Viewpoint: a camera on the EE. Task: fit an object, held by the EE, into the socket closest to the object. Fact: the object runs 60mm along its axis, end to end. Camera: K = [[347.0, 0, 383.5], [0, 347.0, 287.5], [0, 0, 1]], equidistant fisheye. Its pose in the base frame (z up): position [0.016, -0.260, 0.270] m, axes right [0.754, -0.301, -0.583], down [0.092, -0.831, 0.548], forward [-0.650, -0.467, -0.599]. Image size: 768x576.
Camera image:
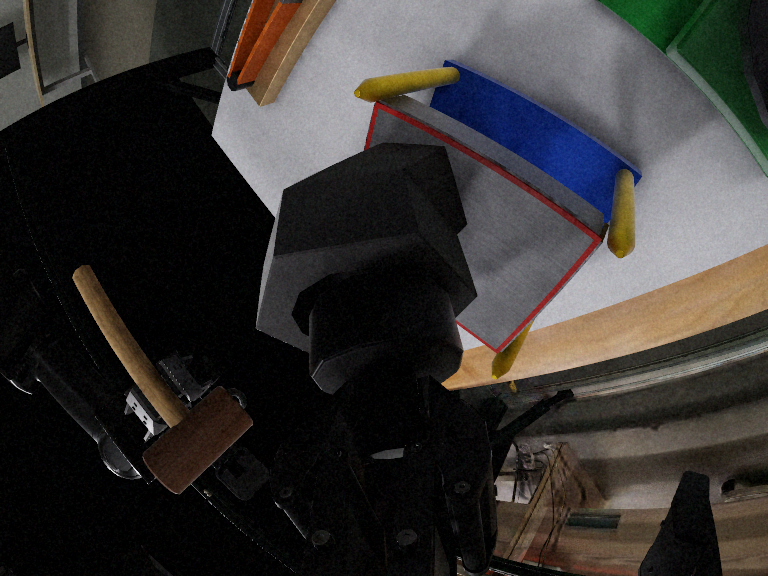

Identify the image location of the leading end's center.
[379, 311]
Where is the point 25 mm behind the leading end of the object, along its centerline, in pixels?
[387, 365]
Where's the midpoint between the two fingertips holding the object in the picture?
[395, 406]
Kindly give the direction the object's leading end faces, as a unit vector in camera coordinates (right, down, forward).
[-0.12, -0.79, 0.60]
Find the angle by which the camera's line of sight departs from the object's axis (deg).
57
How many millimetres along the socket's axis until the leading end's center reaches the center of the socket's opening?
2 mm
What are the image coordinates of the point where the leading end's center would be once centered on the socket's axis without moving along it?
[364, 318]
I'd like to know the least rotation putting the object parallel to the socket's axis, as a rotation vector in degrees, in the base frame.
[0, -1, 0]
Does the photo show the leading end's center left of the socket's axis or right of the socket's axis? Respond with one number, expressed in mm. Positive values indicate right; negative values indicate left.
+7
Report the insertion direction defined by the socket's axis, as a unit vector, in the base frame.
[-0.54, 0.41, -0.73]
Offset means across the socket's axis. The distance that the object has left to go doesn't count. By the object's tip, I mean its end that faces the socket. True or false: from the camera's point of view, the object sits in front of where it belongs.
True
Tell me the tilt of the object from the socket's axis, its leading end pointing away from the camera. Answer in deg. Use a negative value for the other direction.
0
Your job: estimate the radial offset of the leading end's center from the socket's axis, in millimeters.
8
